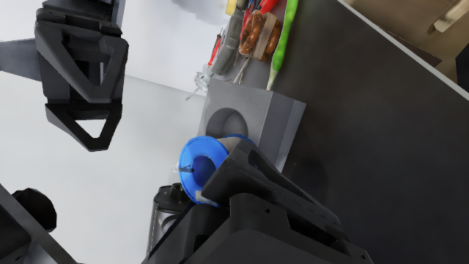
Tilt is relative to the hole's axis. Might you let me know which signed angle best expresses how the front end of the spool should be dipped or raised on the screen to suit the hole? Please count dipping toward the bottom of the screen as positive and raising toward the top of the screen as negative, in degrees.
+5°

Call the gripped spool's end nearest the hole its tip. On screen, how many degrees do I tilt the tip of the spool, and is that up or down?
5°, down

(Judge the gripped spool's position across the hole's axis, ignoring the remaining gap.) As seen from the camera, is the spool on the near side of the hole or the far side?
near

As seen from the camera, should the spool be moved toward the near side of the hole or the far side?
far

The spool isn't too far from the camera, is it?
No, it isn't.

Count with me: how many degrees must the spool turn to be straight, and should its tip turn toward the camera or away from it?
3 degrees, toward the camera.

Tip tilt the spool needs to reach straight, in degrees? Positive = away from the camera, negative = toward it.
-3°

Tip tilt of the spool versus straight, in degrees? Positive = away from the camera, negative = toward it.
+3°

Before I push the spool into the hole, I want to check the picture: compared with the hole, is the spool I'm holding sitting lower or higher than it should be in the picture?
lower

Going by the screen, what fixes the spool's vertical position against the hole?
Bring it higher

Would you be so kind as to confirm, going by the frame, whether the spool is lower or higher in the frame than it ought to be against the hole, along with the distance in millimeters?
Lower, 23.5 mm
